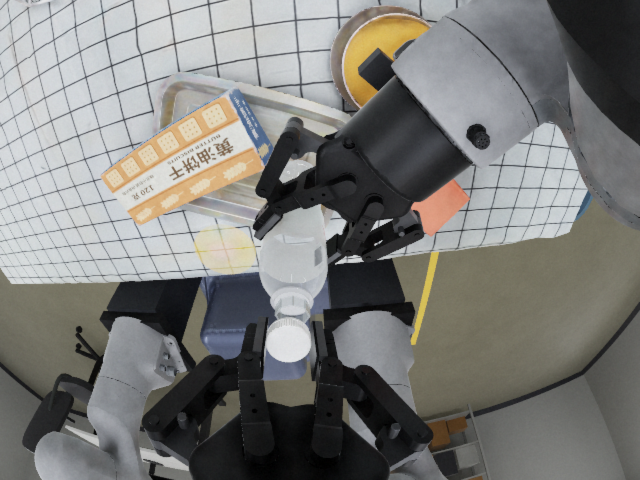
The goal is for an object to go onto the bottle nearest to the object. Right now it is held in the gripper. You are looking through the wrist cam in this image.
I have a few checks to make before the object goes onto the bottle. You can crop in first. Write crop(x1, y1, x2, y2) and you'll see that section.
crop(230, 300, 330, 400)
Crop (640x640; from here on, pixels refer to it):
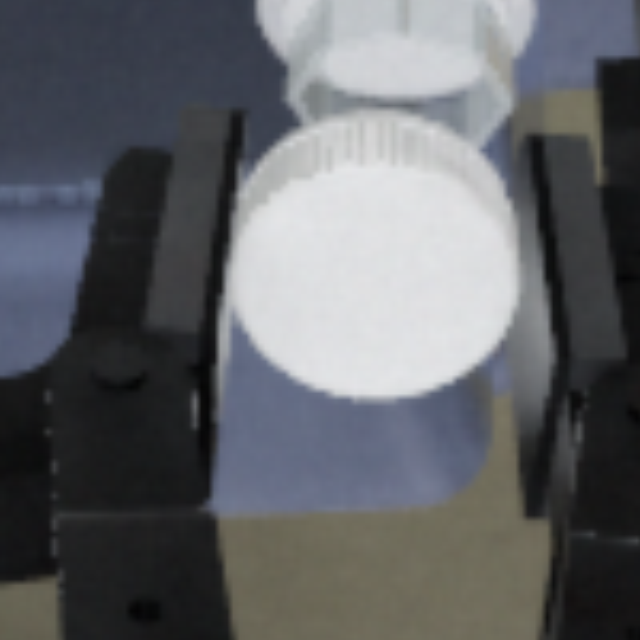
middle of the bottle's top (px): (401, 101)
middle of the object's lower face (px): (374, 228)
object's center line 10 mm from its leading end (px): (374, 279)
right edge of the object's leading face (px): (512, 231)
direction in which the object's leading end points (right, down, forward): [-0.09, -0.24, 0.97]
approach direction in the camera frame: [-0.04, -0.60, 0.80]
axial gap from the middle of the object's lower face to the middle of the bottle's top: 11.9 mm
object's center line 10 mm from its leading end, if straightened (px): (372, 307)
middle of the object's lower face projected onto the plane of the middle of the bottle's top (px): (378, 139)

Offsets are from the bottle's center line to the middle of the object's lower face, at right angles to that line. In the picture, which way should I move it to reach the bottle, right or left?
right

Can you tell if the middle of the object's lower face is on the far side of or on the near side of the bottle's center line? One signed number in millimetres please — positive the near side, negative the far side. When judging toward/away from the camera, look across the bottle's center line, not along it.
-7.1

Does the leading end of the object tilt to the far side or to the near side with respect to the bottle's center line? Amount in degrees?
24° to the far side

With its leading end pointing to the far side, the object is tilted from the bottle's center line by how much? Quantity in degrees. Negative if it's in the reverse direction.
+24
